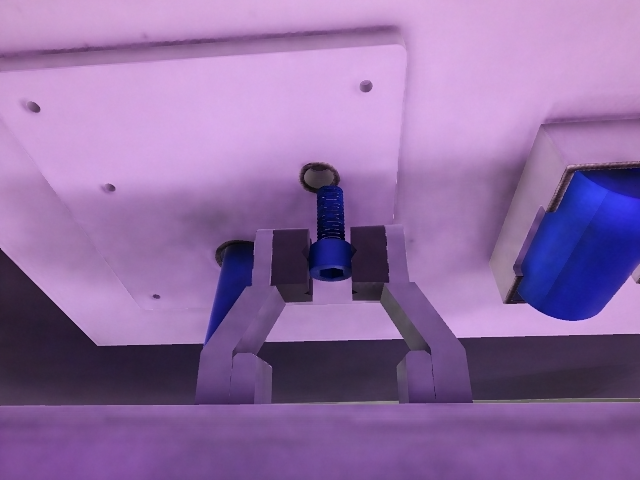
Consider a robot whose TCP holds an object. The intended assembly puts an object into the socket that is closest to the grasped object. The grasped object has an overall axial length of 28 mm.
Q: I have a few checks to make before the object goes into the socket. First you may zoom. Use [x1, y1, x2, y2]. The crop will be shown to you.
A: [230, 140, 390, 300]
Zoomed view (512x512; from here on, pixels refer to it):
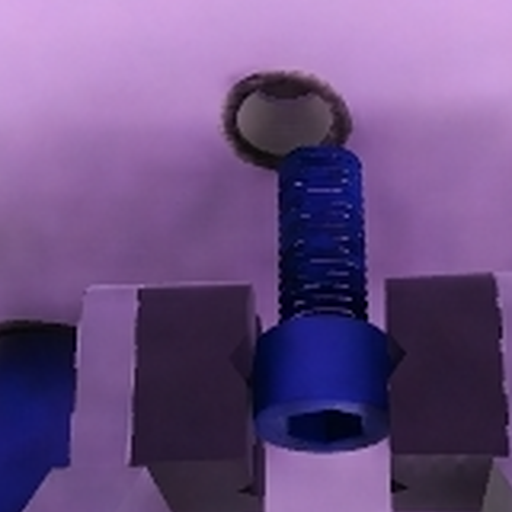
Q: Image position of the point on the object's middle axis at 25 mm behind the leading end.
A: (320, 397)
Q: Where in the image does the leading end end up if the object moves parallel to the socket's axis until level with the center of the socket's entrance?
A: (319, 141)
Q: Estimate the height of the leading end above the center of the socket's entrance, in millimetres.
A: 3.6 mm
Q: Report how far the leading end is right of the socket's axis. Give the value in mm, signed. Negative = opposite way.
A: +3.5
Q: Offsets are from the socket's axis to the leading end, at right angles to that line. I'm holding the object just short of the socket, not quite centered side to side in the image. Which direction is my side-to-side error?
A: Rightward.
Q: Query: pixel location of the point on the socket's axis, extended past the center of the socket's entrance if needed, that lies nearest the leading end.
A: (283, 146)
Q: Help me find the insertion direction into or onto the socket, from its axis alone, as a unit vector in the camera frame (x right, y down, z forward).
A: [0.01, -0.74, 0.68]
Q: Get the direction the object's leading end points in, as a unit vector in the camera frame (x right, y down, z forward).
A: [0.01, -0.87, 0.49]
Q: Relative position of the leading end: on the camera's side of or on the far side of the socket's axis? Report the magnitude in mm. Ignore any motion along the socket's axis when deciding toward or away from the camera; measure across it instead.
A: far side, 2.3 mm
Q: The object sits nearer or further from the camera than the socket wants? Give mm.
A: Further, 2.3 mm.
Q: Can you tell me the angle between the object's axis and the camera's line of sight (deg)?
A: 53.9°
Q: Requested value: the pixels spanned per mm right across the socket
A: 10.2
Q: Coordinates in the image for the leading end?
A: (319, 165)
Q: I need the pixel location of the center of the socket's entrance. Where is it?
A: (284, 122)
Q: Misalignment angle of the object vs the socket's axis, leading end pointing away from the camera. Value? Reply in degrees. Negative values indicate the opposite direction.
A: -13.4
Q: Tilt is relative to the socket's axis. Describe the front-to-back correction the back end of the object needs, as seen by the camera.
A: Leaning toward the camera
